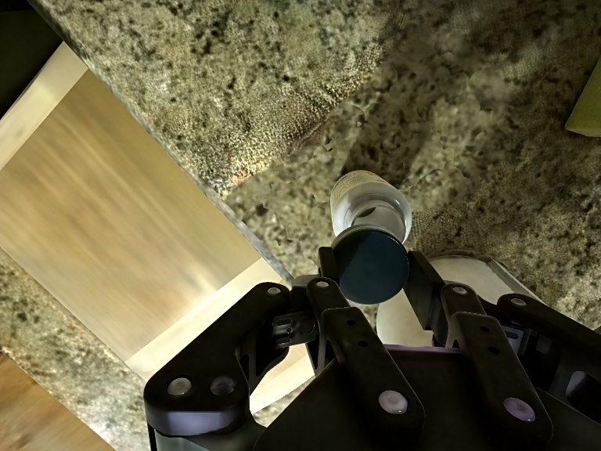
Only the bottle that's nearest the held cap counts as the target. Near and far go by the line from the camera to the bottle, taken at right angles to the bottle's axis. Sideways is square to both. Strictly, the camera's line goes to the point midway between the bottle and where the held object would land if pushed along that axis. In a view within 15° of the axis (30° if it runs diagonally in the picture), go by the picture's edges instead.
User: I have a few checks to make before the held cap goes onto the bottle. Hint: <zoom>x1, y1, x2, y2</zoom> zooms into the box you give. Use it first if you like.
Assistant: <zoom>300, 150, 440, 290</zoom>
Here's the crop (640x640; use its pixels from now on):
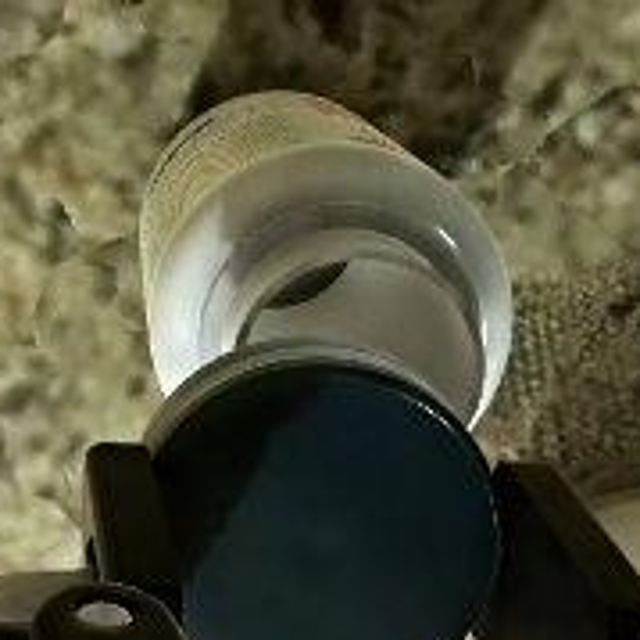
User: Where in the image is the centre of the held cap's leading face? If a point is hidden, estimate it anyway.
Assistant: (299, 502)
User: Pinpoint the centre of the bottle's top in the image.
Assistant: (356, 374)
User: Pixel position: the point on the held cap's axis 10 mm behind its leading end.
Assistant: (312, 535)
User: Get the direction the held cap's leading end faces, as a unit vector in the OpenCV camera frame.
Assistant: [0.05, -0.27, 0.96]
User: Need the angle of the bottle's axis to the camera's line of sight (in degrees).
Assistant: 19°
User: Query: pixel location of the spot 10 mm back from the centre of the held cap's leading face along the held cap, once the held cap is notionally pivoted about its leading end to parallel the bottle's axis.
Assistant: (310, 535)
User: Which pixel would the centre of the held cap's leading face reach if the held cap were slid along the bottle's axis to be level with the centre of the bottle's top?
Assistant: (282, 449)
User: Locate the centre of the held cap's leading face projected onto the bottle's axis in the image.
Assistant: (382, 419)
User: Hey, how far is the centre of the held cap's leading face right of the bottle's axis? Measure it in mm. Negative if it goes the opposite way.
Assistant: -12.2
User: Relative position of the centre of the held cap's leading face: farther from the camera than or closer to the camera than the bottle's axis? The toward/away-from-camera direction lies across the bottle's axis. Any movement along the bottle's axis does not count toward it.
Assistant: farther
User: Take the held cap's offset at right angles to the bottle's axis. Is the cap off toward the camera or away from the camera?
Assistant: away from the camera
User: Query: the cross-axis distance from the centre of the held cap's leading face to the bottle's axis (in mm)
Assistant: 13.4 mm
